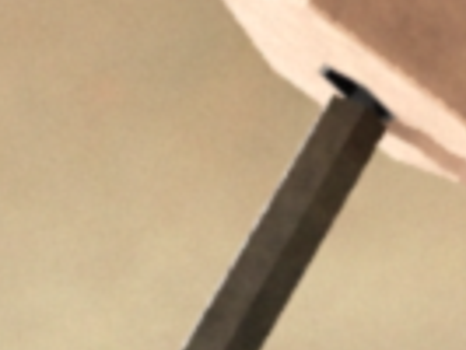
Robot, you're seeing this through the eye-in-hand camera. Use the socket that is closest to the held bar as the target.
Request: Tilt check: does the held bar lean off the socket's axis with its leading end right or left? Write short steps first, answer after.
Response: Leading end at [356, 115]
30 mm back along its center line: [250, 297]
If it were straight, that would be at [232, 289]
The difference has a component of 18.3 px right
At about 7.28 px/mm, that's 18.3 / 7.28 = 2.5 mm
Its back end leans asin(2.5 / 30) = 5° that way, so its leading end points left
Answer: left
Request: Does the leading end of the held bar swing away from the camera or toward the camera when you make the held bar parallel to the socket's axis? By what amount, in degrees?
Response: 9 degrees toward
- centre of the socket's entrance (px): [356, 94]
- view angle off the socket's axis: 77 degrees
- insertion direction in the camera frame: [0.58, -0.82, 0.03]
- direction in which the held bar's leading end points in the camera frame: [0.49, -0.85, 0.18]
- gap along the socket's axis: 1.9 mm
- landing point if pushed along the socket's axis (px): [364, 104]
